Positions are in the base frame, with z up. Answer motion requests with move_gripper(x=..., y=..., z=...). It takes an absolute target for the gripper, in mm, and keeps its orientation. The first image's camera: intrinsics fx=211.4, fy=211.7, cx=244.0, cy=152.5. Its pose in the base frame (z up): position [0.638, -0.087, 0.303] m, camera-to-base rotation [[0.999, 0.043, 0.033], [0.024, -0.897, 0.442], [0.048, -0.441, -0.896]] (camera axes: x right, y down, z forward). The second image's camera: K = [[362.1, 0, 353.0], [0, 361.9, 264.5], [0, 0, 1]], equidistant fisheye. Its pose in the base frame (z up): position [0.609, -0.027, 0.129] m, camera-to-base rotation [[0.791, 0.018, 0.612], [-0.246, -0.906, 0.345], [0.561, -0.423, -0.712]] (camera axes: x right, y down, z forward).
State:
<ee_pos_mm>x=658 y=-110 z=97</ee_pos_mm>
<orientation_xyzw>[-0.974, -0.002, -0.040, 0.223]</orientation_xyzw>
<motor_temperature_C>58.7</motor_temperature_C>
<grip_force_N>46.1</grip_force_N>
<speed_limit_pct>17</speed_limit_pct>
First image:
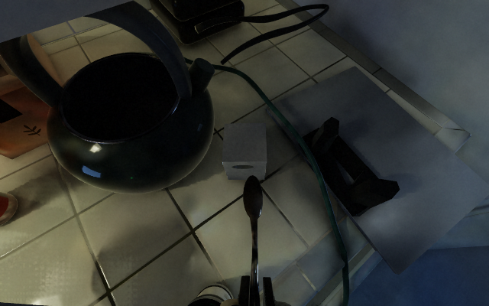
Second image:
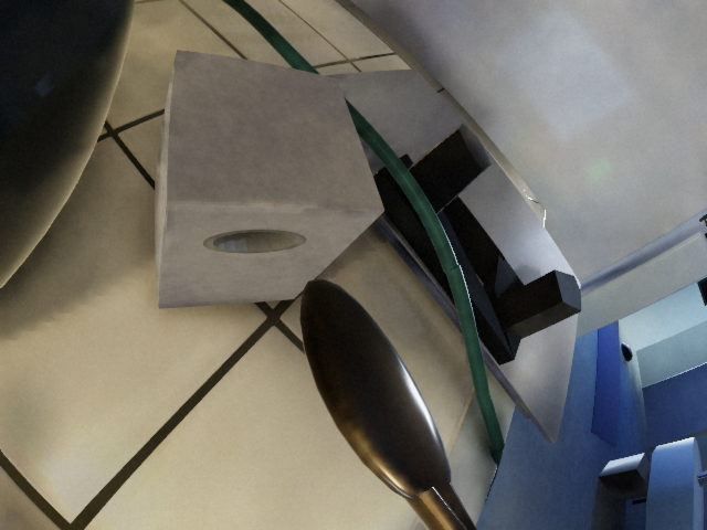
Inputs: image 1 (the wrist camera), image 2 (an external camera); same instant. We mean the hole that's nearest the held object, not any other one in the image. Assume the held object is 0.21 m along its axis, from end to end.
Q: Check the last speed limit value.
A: 17%
